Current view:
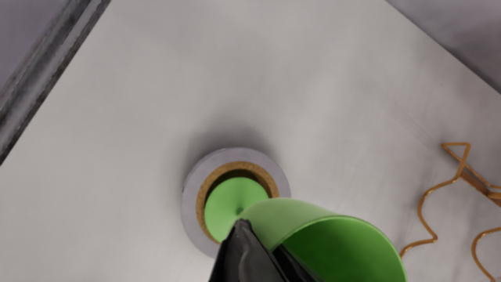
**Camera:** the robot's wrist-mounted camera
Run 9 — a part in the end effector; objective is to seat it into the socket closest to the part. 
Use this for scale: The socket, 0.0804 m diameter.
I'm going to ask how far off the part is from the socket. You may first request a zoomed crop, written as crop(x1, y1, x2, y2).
crop(150, 112, 320, 282)
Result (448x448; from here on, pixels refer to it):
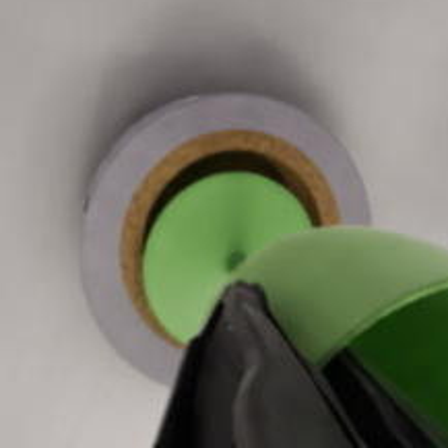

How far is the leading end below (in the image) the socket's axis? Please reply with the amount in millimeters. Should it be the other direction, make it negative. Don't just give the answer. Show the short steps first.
Leading end at (232, 260), socket at (236, 242)
Gap along the axis ≈ 3.4 mm
Pushed straight in, it lands at (231, 258)
Its miss has a component of 15.8 px down in the image
Scale that way ≈ 2.33 px/mm
Offset = 15.8 / 2.33 = 6.8 mm
Answer: 6.8

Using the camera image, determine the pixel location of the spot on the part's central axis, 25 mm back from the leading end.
(248, 278)

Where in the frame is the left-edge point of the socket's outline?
(141, 249)

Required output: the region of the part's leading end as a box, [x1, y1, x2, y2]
[142, 171, 315, 351]

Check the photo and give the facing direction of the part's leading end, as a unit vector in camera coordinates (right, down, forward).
[-0.29, 0.04, 0.96]

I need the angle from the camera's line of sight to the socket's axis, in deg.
18

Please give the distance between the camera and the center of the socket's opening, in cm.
26.3 cm

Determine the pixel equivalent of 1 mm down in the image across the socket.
2.3

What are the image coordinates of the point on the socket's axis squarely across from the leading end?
(238, 244)
